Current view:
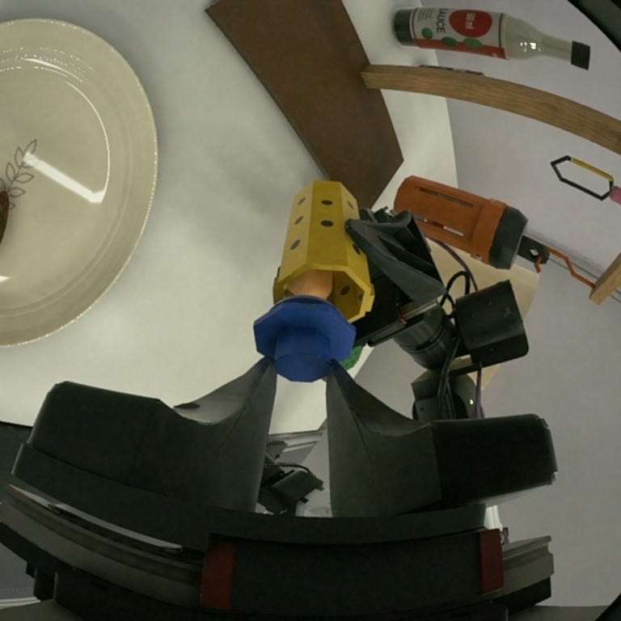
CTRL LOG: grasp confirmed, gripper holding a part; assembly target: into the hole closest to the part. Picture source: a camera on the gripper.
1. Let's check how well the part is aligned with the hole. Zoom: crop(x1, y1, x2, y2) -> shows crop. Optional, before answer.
crop(220, 190, 420, 390)
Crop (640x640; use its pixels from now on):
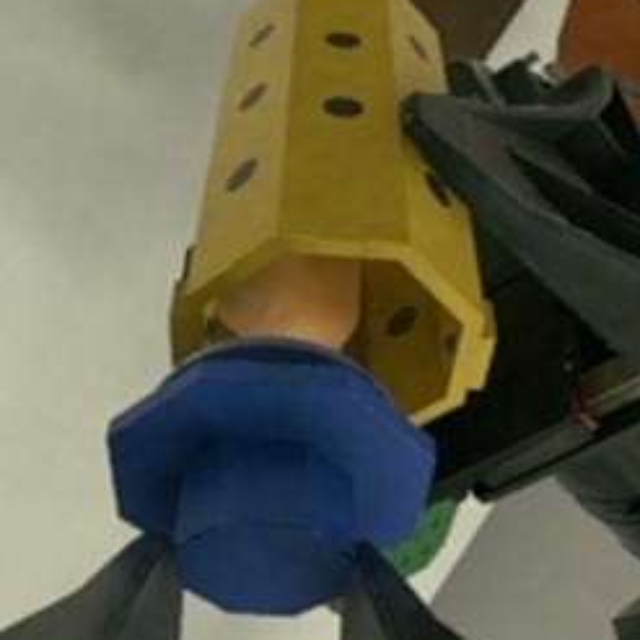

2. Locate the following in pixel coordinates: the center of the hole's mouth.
(330, 353)

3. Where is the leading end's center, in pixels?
(273, 414)

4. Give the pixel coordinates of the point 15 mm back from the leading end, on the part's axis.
(267, 492)

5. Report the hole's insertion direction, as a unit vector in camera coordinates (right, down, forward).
[0.04, -0.73, 0.68]

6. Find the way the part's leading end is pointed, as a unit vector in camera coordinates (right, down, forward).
[0.04, -0.73, 0.68]

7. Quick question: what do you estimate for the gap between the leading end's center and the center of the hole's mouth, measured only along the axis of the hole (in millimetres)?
9.1 mm

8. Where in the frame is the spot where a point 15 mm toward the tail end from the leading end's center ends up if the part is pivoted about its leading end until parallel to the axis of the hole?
(267, 492)

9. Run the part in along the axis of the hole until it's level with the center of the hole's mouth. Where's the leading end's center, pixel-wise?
(276, 372)

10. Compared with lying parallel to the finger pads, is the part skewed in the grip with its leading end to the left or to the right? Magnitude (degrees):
0 deg

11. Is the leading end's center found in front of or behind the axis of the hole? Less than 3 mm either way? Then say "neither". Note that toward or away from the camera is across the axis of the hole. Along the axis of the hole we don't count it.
Behind

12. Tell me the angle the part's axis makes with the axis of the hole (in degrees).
0 deg
